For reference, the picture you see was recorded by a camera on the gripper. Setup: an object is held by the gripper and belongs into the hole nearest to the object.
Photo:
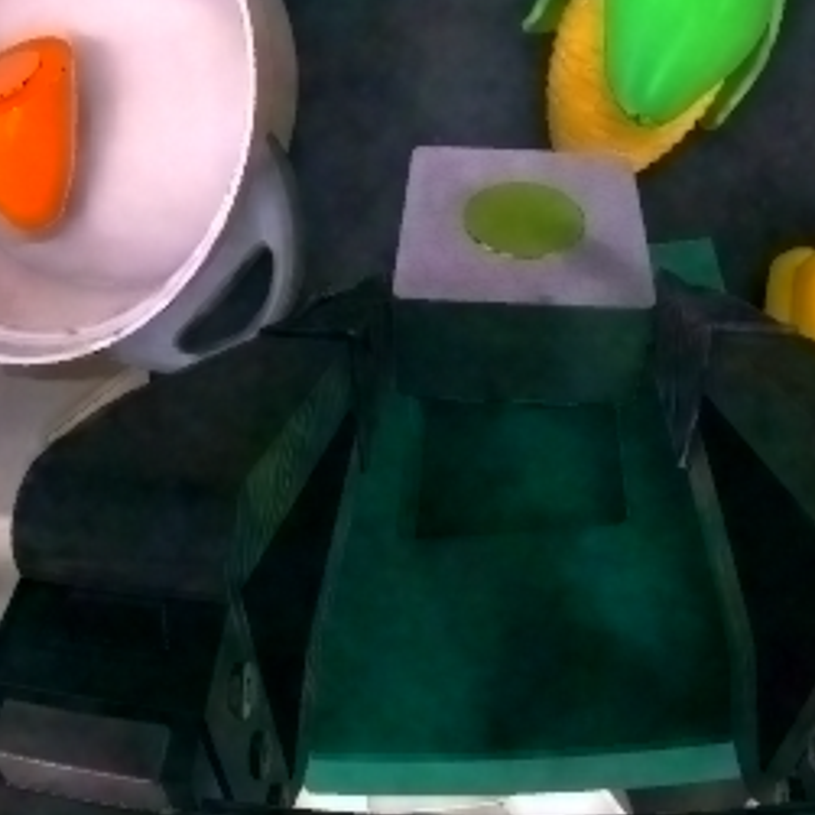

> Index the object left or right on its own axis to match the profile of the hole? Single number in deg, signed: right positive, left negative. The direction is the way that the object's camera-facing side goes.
0
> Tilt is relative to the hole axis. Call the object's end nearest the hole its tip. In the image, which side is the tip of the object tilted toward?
Left
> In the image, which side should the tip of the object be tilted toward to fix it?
Right
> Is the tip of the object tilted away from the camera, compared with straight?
Yes
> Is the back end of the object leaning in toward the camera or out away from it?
toward
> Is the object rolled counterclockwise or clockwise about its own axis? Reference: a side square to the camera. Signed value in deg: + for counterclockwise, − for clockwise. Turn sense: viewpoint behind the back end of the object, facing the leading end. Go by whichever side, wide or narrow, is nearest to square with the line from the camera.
+3
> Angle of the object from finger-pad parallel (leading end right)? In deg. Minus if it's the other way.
0
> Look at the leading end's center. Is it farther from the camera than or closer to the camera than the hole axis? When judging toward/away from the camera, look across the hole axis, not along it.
Farther
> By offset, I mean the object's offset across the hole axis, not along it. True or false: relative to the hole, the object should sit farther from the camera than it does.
False
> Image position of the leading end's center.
(515, 318)
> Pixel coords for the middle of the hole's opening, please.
(511, 442)
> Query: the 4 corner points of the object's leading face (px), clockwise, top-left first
(413, 242), (616, 250), (635, 408), (394, 399)
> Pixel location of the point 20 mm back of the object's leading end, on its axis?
(523, 224)
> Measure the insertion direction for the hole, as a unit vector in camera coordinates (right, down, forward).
[0.18, 0.79, 0.59]
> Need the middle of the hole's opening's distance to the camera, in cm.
16.0 cm
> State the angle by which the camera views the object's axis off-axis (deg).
46°
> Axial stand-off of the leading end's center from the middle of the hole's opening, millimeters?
18.7 mm
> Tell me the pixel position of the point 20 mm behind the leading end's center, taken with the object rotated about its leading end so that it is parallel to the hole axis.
(498, 221)
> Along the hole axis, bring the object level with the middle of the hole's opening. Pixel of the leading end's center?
(529, 395)
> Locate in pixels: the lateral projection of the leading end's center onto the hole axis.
(495, 366)
